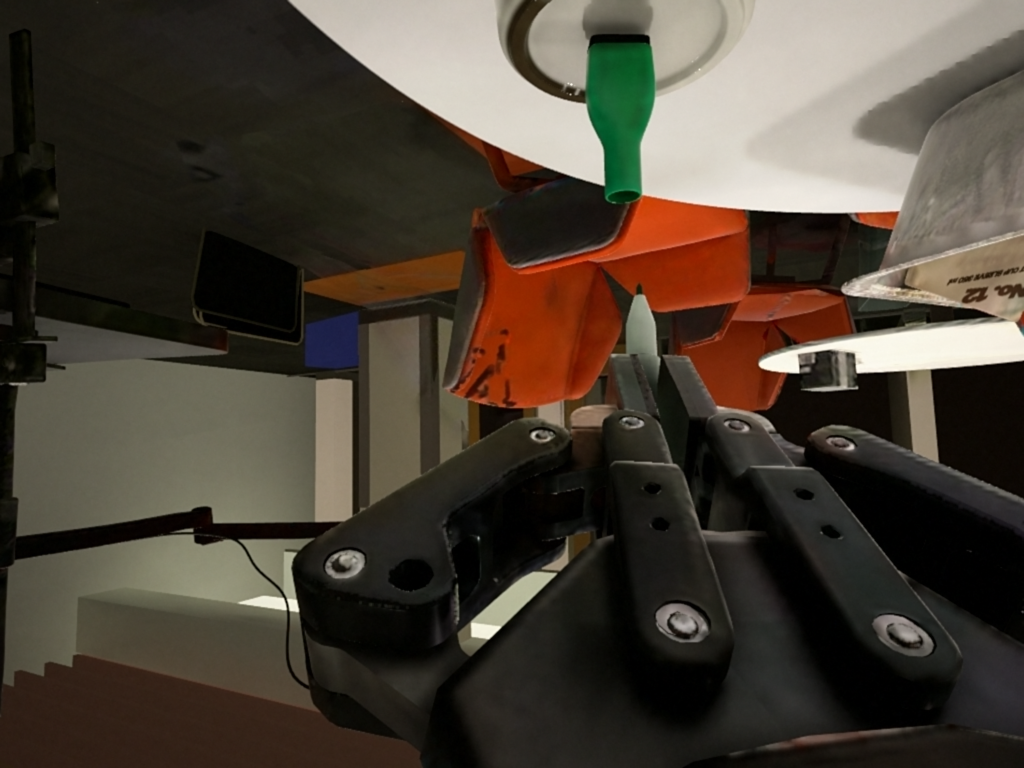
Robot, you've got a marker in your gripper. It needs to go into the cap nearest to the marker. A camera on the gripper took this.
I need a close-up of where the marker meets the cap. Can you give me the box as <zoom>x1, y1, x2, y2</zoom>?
<zoom>550, 120, 790, 360</zoom>
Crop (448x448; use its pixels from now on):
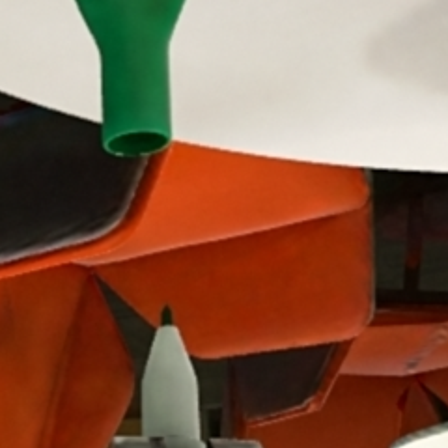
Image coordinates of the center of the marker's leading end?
[166, 301]
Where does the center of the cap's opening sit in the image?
[137, 143]
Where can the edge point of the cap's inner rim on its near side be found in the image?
[136, 131]
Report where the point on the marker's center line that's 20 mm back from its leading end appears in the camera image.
[170, 418]
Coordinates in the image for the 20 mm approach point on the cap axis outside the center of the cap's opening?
[141, 268]
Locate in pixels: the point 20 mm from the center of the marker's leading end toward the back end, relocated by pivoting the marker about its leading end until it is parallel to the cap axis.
[170, 426]
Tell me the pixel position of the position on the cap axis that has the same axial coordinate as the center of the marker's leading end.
[142, 294]
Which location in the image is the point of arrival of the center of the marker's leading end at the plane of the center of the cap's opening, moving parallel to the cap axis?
[160, 154]
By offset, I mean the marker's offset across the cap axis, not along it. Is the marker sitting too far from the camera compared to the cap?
Yes
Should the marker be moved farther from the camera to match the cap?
No
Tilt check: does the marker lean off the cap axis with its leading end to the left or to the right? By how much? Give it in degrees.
0 degrees
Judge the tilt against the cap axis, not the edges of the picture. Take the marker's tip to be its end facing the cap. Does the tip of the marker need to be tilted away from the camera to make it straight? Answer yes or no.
no
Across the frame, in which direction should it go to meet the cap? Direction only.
left
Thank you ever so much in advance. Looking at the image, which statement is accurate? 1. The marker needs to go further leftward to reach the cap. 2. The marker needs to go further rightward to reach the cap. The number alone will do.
1
